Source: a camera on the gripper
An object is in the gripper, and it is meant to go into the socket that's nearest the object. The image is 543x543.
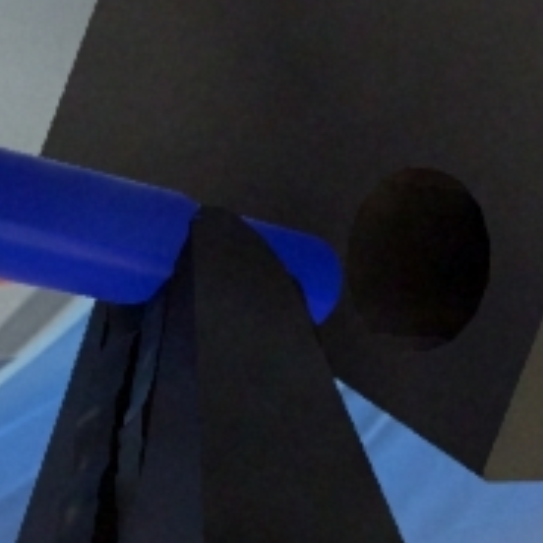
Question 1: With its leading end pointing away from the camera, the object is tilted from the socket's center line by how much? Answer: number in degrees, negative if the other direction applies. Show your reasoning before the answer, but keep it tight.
If it were straight, the object would be seen about 41° from end-on
It's seen about 38° from end-on
Its tail end leans 41 - 38 = 3° toward the camera, so its leading end points away from the camera
=> 3
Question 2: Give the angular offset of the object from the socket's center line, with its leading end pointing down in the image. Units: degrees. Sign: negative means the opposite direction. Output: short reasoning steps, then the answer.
Leading end at (314, 284)
20 mm back along its center line: (110, 238)
If it were straight, that would be at (94, 266)
The difference has a component of 29.1 px up in the image
At about 17.21 px/mm, that's 29.1 / 17.21 = 1.7 mm
Its tail end leans asin(1.7 / 20) = 5° that way, so its leading end points down in the image
=> 5
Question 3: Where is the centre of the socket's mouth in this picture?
(416, 258)
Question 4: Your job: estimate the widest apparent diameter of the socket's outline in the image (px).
187
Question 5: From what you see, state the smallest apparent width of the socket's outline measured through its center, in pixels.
143
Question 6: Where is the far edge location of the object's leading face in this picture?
(279, 280)
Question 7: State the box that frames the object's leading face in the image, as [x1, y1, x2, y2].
[279, 239, 351, 330]
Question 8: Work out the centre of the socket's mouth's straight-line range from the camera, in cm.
16.2 cm
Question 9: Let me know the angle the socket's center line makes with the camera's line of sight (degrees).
38
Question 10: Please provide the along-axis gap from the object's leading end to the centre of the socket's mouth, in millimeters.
10.3
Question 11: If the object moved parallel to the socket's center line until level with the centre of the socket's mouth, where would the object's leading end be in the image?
(412, 292)
